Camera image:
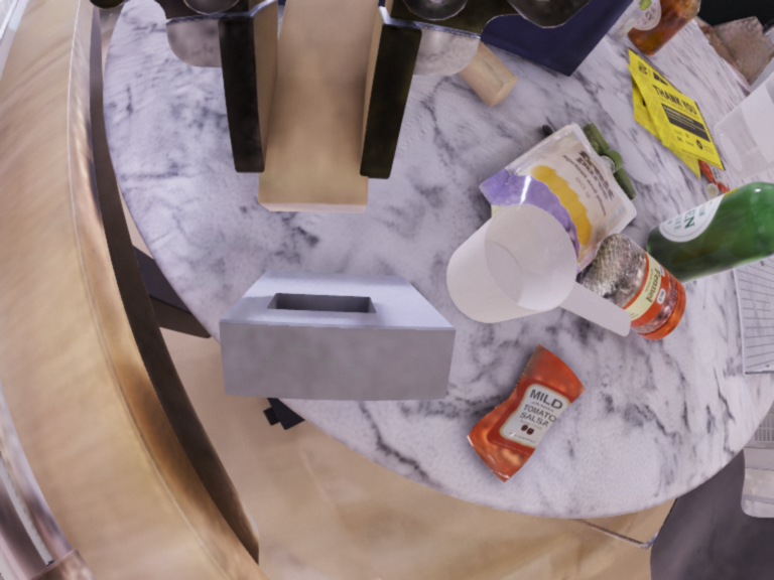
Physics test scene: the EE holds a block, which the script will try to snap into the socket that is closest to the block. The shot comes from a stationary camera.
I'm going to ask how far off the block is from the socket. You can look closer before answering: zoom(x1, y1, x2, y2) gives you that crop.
zoom(60, 0, 480, 420)
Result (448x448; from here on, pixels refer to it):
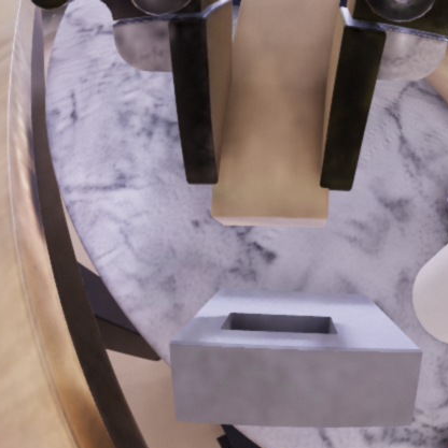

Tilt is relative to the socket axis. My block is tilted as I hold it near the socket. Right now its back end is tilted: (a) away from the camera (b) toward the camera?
a

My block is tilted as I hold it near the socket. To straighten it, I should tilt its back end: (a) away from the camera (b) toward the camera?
b

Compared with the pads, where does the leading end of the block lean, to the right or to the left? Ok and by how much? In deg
1 degree right

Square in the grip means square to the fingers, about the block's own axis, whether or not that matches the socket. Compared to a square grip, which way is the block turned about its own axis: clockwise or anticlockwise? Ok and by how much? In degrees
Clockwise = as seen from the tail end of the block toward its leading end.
1 degree clockwise

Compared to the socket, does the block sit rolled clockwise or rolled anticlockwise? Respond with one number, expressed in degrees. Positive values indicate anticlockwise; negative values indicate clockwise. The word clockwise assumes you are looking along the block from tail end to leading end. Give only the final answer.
-2

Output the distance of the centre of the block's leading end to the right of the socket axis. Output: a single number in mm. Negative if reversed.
-3.2

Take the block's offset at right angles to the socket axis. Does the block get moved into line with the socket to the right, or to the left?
right

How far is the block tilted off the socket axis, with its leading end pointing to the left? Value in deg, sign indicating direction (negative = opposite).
-1
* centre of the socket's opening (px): [279, 322]
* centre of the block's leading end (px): [270, 222]
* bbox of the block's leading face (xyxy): [209, 216, 328, 228]
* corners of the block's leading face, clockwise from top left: [209, 216], [328, 218], [323, 228], [223, 225]
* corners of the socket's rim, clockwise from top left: [230, 312], [330, 316], [338, 334], [219, 329]
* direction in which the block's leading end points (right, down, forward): [-0.04, 1.00, 0.08]
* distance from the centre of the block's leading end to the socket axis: 3.4 mm
